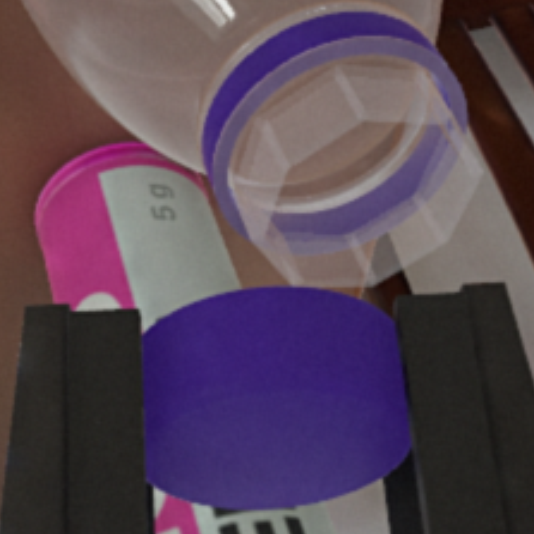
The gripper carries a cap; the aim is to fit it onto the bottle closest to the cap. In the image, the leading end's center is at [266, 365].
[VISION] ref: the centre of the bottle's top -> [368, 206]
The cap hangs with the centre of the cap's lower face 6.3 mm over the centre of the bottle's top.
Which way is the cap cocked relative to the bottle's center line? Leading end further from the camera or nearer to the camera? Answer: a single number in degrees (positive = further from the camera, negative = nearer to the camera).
-4
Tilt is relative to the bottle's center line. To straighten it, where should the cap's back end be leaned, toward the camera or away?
It should be leaned toward the camera.
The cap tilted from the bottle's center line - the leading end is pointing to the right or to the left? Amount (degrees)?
14° right
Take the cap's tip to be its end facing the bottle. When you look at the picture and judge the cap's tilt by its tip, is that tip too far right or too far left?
The tip is too far right.
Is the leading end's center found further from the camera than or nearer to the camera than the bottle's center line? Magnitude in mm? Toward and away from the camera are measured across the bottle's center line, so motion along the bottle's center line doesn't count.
11 mm further
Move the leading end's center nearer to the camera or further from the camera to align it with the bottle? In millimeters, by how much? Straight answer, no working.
11 mm nearer
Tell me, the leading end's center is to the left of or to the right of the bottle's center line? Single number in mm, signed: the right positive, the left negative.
-18
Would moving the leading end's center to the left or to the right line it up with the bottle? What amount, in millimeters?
18 mm right
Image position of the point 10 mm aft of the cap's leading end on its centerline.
[273, 441]
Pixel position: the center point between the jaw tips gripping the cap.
[264, 348]
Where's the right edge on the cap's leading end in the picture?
[403, 335]
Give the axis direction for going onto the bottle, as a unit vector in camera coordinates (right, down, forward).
[-0.27, -0.72, 0.64]
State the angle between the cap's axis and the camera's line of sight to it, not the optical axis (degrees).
59
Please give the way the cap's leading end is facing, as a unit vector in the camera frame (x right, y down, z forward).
[-0.07, -0.83, 0.55]
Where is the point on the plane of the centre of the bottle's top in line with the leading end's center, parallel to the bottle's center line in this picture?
[251, 326]
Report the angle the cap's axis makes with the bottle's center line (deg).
14
